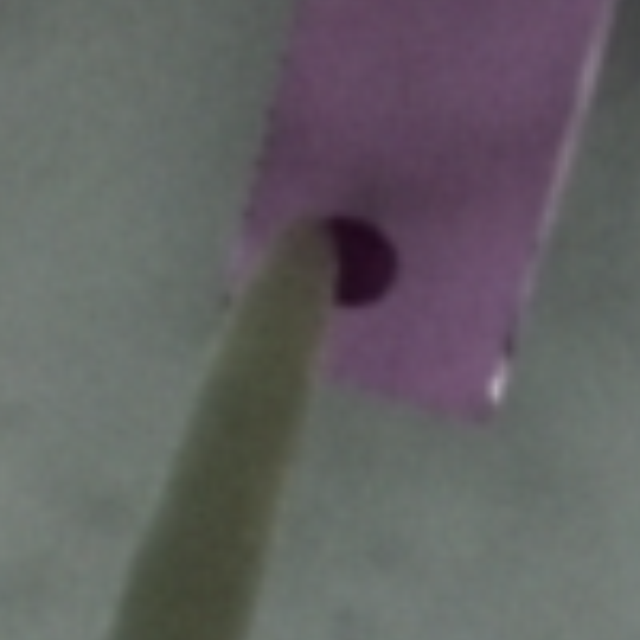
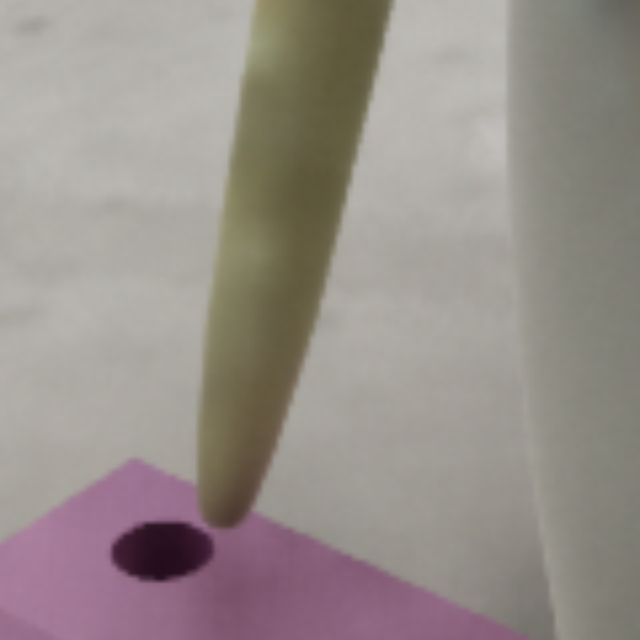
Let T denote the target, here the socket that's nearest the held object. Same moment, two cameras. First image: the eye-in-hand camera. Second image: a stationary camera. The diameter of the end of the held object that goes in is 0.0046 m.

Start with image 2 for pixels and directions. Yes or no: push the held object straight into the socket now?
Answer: No. Tilt the held object's tail end 10 degrees left and 14 degrees away from the camera, pivoting on its leading end. Move the held object 3.1 mm left. Then push it straight in.
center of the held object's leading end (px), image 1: (308, 232)
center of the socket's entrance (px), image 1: (346, 261)
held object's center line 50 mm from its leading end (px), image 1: (196, 574)
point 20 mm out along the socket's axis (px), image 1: (264, 484)
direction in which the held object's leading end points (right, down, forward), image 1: [0.05, -0.18, 0.98]
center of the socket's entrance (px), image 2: (162, 550)
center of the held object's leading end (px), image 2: (221, 519)
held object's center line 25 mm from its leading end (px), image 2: (290, 166)
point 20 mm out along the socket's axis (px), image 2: (130, 230)
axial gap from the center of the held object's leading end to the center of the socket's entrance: 1.9 mm
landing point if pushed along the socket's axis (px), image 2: (223, 547)
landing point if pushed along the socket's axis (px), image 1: (315, 213)

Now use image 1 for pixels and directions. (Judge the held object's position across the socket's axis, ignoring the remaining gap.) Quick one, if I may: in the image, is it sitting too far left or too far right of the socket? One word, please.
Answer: left

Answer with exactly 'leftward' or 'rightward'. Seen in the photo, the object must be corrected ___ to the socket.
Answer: rightward
